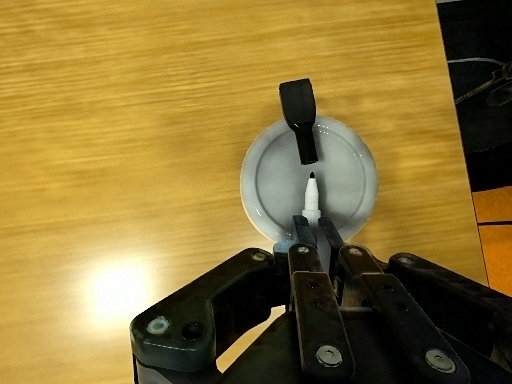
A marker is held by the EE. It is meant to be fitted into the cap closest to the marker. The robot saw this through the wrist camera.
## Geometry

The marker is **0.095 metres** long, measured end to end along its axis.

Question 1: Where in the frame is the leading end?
(312, 171)

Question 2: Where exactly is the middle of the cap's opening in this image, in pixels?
(309, 163)

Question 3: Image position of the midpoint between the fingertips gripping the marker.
(309, 231)

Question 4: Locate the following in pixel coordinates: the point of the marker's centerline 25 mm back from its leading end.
(311, 217)

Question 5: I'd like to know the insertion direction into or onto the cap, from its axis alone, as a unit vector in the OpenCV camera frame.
[-0.18, -0.98, 0.08]

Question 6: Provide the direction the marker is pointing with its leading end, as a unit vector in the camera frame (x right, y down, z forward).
[0.03, -1.00, 0.04]

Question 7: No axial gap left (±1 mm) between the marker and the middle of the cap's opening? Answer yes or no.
no

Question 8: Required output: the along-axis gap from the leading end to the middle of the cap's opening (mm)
5.3 mm

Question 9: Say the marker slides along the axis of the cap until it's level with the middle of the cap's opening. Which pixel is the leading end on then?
(310, 161)

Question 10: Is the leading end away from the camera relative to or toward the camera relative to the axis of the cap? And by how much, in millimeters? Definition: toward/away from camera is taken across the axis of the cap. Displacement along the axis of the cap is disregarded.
Hard to tell from this view: somewhere between 15.0 mm toward and 3.0 mm away. A closer look or another angle would help.

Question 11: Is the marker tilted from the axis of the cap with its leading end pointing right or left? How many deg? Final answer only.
right, 12°
